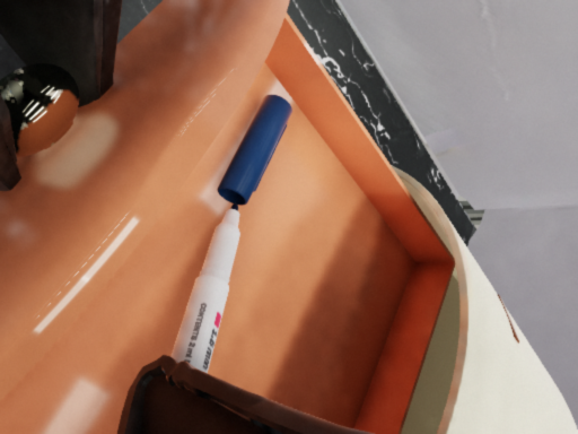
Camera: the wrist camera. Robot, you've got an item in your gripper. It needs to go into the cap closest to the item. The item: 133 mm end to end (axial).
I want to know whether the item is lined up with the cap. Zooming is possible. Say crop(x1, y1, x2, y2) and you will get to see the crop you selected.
crop(170, 160, 290, 280)
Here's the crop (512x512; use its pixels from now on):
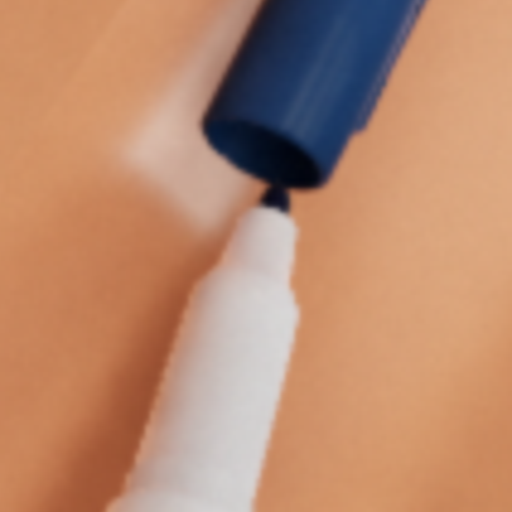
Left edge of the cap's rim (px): (206, 125)
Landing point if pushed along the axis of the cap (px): (293, 158)
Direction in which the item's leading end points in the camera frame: [0.13, -0.72, 0.68]
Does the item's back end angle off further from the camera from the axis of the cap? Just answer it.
No
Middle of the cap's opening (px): (263, 154)
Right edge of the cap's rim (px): (320, 182)
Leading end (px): (279, 186)
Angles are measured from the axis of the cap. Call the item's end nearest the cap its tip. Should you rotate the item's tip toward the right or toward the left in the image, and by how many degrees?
Toward the right, 7°
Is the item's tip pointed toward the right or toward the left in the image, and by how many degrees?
Toward the left, 7°
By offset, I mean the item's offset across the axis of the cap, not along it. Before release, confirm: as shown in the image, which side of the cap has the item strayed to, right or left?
Right
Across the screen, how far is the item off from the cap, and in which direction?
2 mm to the right
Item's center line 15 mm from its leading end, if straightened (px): (195, 354)
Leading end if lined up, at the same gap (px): (249, 181)
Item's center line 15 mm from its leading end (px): (237, 332)
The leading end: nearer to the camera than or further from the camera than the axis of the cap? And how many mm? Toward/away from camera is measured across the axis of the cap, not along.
Nearer, 2 mm
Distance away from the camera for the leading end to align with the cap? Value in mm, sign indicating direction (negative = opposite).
+2
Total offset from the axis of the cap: 3 mm
